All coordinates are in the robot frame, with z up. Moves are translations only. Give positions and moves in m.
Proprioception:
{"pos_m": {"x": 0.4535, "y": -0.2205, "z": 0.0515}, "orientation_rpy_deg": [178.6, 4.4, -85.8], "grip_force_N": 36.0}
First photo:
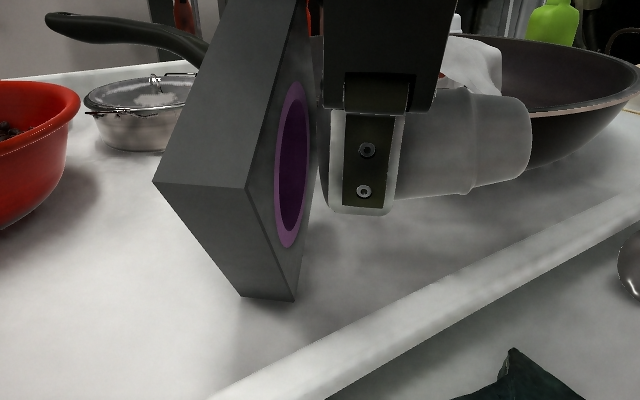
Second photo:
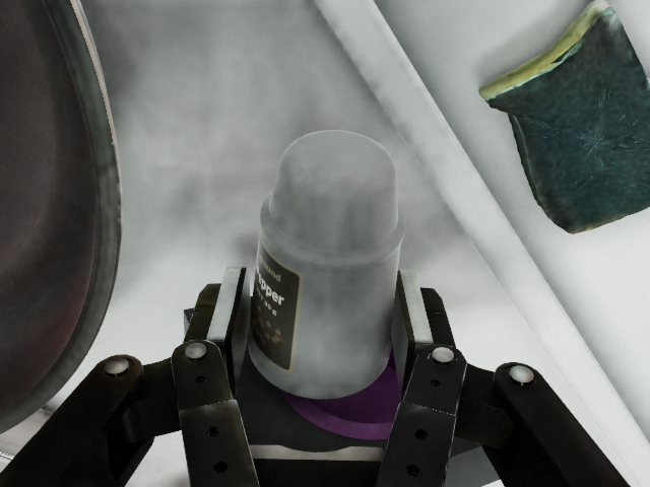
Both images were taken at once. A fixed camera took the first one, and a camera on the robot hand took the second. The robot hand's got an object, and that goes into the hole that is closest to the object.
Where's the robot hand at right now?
{"x": 0.4535, "y": -0.2205, "z": 0.0515}
